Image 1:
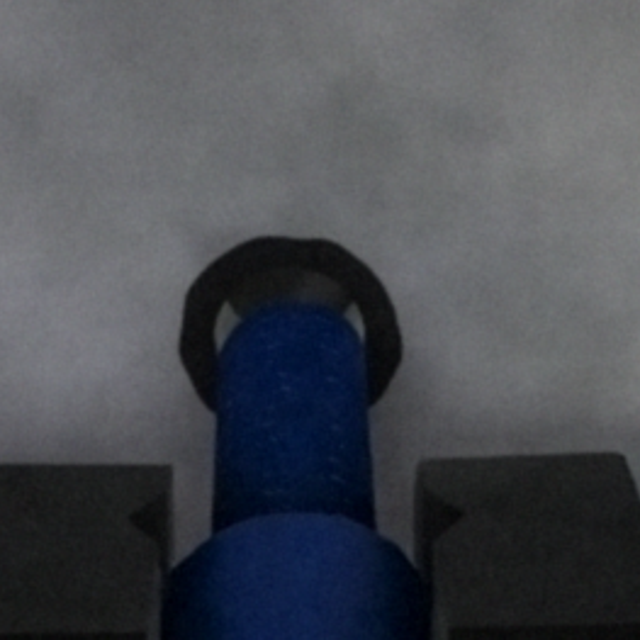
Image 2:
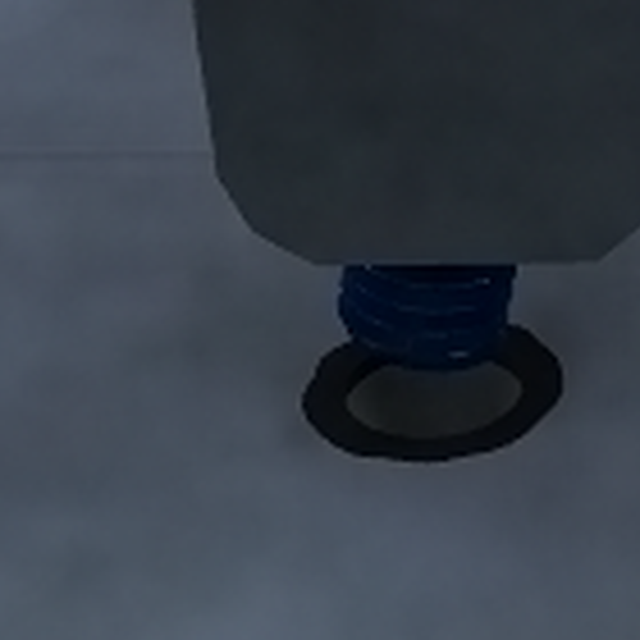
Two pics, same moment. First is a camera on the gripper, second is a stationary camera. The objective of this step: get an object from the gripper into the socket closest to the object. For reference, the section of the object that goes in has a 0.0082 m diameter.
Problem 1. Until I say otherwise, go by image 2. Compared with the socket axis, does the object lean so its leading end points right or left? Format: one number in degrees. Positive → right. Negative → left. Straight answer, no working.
-11
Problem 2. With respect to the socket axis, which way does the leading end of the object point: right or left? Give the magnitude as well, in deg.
11 degrees left
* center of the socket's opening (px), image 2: (433, 386)
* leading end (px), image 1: (291, 355)
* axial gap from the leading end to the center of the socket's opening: 3.3 mm
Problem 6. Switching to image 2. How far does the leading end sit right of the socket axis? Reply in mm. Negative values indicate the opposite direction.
-0.4
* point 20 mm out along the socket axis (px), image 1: (286, 517)
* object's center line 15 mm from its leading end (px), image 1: (294, 543)
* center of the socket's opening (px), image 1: (289, 338)
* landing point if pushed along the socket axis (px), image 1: (292, 330)
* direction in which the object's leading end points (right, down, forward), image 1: [-0.04, -0.36, 0.93]
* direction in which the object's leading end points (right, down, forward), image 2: [-0.09, 0.71, 0.70]
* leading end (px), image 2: (420, 325)
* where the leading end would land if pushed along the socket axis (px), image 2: (424, 384)
